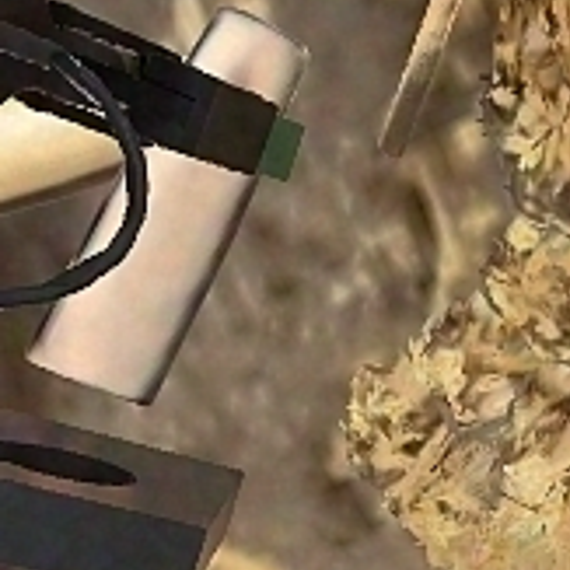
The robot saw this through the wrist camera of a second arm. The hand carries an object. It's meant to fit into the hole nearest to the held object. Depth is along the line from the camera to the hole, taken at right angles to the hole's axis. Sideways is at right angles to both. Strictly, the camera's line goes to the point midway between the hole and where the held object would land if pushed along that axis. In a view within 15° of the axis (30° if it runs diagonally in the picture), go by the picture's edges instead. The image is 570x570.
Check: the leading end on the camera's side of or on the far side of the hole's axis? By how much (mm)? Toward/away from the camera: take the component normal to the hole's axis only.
Unclear from this view: probably between 10 mm to the camera's side and 15 mm to the far side. A closer look or another angle would help.
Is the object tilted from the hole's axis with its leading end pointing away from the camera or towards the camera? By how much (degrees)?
7 degrees towards
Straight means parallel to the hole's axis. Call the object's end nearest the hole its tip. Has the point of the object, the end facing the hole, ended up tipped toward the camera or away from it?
Toward the camera
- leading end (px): (88, 382)
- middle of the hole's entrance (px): (62, 463)
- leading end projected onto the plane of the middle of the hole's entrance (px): (64, 464)
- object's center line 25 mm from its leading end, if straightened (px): (106, 319)
